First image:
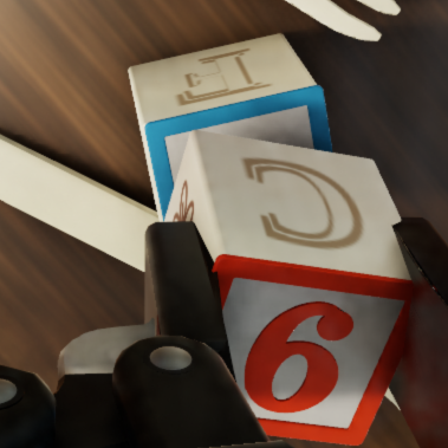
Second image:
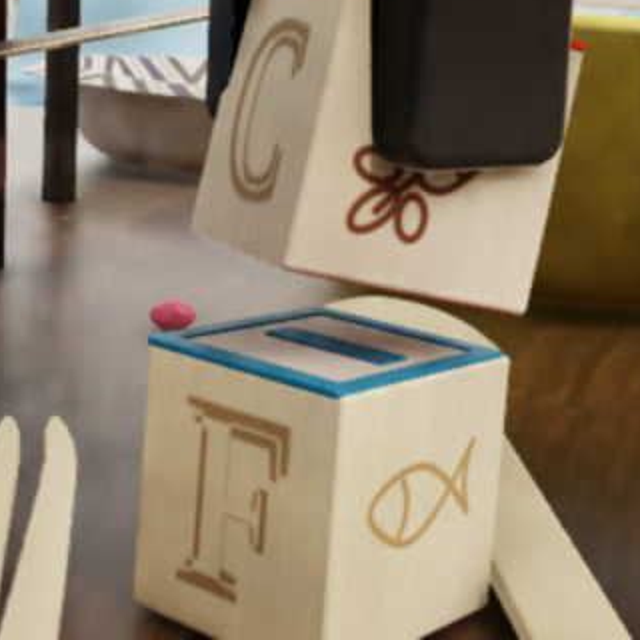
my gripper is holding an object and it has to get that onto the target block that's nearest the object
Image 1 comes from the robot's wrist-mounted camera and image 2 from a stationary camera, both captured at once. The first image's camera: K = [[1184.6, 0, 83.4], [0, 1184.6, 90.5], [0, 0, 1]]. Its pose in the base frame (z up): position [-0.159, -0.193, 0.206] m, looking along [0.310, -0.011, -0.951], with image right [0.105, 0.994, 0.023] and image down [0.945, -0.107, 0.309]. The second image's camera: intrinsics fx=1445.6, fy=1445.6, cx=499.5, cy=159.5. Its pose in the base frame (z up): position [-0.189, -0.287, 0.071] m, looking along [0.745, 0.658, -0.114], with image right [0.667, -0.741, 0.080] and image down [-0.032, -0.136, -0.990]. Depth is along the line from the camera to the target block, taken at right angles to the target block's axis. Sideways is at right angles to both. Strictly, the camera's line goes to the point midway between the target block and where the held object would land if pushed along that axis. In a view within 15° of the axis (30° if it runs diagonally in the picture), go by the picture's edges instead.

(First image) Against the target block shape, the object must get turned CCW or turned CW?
CCW
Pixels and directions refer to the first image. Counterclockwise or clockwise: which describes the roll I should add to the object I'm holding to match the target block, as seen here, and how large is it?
Counterclockwise, 24°.
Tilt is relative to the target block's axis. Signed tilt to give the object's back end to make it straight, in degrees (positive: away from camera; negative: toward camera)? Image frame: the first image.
-11°
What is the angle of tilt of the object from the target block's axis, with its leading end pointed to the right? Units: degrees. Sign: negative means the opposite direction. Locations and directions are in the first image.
5
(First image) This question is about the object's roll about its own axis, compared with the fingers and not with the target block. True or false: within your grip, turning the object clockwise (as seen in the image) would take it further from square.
True
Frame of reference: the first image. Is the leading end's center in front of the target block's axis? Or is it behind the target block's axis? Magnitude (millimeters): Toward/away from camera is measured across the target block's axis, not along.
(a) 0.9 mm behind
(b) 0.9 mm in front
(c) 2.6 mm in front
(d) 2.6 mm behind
d
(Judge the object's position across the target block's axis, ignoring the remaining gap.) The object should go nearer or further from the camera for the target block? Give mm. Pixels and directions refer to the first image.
Nearer, 2.6 mm.
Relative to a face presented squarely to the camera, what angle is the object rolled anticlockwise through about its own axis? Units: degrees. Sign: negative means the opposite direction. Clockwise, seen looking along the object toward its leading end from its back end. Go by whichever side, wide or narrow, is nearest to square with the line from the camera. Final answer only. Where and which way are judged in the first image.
-27
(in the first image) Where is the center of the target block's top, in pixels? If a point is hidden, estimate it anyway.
(246, 186)
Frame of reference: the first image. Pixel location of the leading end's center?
(256, 221)
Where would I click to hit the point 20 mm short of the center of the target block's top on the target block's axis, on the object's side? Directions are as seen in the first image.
(267, 240)
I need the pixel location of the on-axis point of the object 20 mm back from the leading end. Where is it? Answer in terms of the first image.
(277, 306)
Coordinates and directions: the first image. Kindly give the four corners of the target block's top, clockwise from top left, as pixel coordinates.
(138, 125), (322, 84), (350, 245), (174, 283)
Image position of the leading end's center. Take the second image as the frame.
(352, 272)
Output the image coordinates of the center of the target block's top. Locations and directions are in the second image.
(331, 342)
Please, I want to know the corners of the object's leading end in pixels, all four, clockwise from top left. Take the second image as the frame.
(186, 229), (407, 273), (527, 317), (282, 271)
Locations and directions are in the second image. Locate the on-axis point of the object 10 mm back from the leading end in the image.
(373, 185)
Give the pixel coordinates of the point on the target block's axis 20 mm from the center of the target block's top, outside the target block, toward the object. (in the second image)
(343, 164)
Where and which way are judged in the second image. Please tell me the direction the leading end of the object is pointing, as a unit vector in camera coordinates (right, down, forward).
[-0.23, 0.97, -0.03]
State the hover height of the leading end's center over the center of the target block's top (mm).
7.6
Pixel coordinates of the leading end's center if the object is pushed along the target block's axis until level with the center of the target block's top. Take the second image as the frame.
(347, 339)
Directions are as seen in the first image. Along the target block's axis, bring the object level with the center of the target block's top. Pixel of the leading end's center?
(249, 201)
